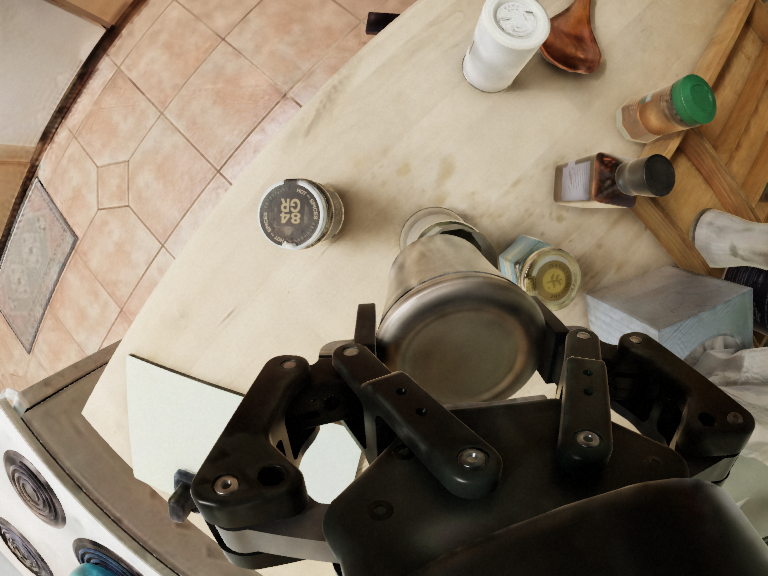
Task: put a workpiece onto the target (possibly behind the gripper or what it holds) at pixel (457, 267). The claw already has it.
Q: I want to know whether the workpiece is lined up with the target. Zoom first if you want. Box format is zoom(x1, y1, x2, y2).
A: zoom(340, 190, 530, 380)
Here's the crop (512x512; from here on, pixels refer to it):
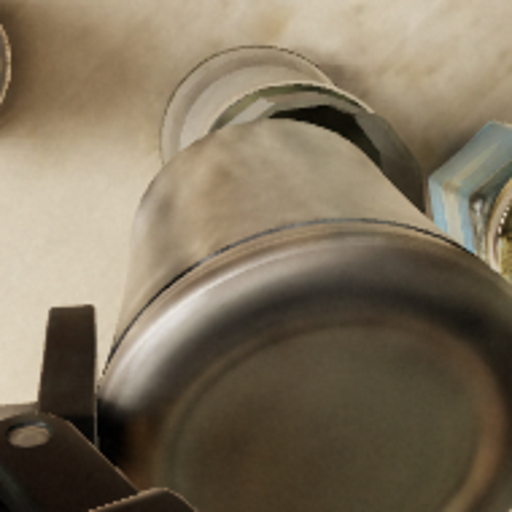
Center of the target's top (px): [317, 209]
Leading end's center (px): [264, 242]
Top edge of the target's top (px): [320, 95]
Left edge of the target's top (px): [204, 207]
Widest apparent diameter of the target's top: 224 px
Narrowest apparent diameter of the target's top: 217 px
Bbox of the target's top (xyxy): [205, 96, 426, 319]
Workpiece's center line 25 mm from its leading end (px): [288, 316]
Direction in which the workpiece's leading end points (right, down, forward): [-0.04, -0.49, 0.87]
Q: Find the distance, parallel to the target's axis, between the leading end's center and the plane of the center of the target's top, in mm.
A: Hard to tell when looking along the axis: roughly 0 to 21 mm. A side view would help.
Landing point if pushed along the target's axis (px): [260, 233]
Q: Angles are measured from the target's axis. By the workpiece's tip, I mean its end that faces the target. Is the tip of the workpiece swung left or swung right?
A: It's swung left.
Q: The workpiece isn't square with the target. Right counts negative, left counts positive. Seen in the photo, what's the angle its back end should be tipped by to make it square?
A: 5°
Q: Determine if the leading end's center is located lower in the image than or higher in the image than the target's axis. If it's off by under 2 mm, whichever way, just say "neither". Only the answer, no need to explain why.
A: Lower
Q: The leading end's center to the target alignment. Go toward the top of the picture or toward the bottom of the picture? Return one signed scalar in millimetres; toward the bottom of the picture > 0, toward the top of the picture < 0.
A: -4.7
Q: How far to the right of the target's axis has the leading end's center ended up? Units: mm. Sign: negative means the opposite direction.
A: -10.8
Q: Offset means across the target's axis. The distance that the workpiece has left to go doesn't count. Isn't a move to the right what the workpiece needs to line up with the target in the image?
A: Yes
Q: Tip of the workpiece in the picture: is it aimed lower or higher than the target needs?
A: higher
